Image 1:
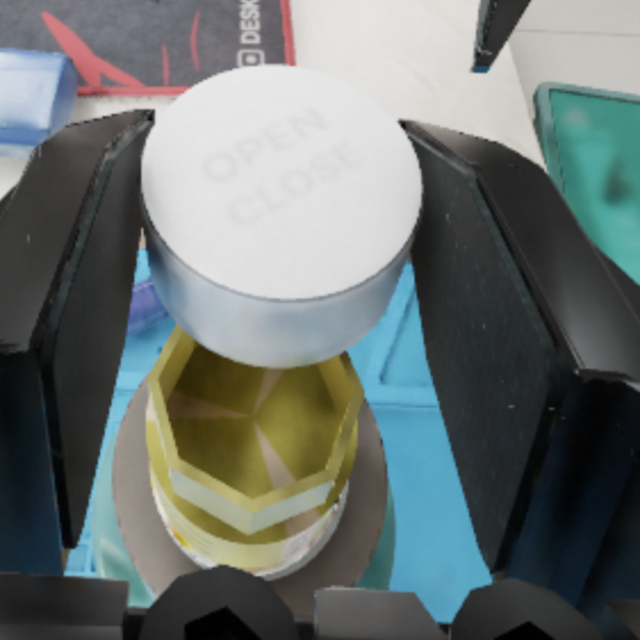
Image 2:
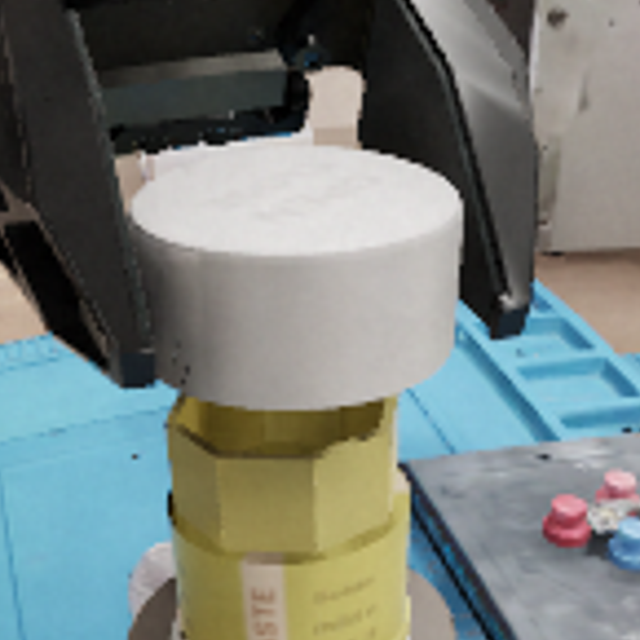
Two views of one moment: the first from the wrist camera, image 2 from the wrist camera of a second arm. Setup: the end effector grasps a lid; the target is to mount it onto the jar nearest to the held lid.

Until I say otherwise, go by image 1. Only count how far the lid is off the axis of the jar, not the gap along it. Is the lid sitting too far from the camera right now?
Yes
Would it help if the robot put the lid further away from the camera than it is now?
No
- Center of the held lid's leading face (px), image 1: (273, 239)
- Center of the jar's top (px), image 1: (255, 384)
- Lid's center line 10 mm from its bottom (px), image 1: (277, 198)
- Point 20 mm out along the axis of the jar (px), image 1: (262, 326)
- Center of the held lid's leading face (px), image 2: (296, 334)
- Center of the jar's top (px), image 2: (284, 402)
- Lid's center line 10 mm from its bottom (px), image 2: (295, 253)
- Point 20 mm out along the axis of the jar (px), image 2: (278, 260)
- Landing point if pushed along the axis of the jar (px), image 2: (300, 455)
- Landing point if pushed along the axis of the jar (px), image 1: (266, 290)
